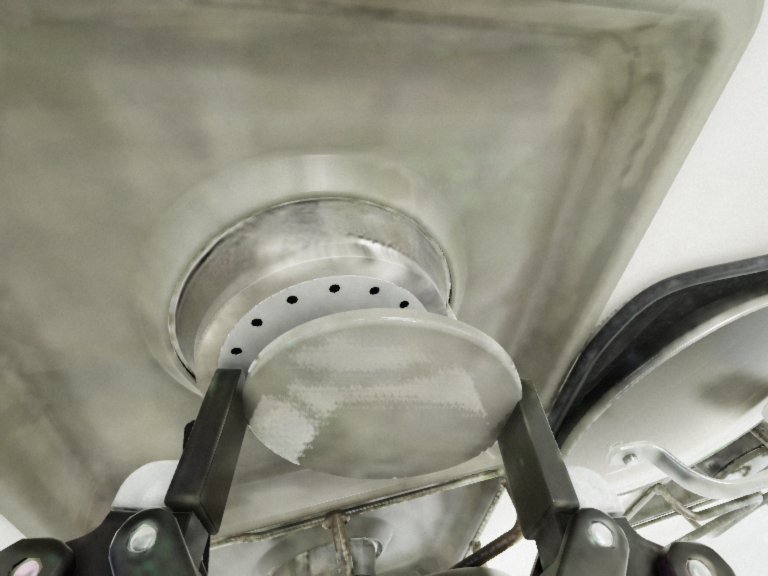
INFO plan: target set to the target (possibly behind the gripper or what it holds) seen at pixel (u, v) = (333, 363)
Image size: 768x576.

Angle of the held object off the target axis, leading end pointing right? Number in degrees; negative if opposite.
15
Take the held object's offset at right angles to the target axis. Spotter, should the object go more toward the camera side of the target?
Yes
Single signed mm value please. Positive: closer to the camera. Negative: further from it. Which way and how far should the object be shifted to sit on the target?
7.7
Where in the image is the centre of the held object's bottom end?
(382, 404)
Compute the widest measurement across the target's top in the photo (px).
221
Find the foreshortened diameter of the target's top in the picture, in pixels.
145
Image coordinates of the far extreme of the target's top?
(353, 421)
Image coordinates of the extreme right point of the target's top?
(434, 331)
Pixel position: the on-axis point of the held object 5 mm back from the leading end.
(382, 419)
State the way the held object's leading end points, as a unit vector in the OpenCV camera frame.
[-0.02, -0.65, 0.76]
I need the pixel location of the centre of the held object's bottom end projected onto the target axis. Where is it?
(343, 401)
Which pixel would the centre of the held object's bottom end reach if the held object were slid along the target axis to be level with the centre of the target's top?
(370, 368)
